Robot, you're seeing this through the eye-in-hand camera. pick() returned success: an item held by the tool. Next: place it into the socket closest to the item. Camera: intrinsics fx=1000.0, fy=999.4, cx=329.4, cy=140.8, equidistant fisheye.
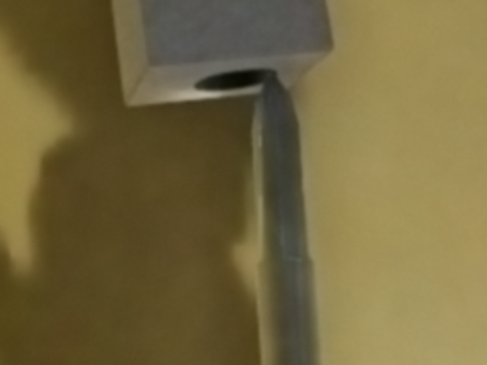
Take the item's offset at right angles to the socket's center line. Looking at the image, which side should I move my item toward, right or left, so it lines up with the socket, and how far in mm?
Left, 4.2 mm
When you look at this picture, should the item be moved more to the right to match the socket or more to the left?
left
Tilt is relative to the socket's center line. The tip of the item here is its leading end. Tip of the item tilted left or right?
Right
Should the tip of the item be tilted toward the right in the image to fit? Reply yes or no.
no
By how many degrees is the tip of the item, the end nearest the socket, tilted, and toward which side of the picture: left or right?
5° to the right
